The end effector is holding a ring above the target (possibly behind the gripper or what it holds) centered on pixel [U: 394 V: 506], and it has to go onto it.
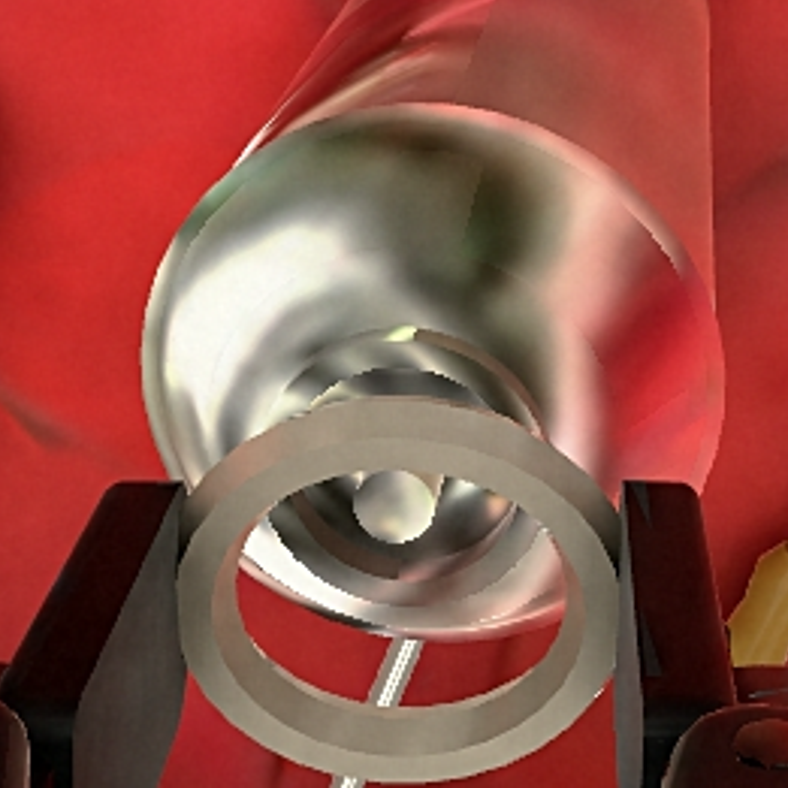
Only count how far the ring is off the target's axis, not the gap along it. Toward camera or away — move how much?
5.5 mm away from the camera.

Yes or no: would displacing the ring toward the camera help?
No

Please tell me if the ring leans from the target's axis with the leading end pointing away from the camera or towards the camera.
towards

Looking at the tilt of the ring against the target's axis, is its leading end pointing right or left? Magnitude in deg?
6° left

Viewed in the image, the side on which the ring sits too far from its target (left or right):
Right

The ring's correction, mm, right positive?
-2.6 mm

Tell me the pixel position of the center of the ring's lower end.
(404, 571)

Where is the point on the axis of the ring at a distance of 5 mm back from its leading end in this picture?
(399, 614)

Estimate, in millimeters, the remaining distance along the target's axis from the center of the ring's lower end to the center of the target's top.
18.0 mm

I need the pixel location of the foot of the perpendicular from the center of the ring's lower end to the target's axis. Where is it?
(361, 616)
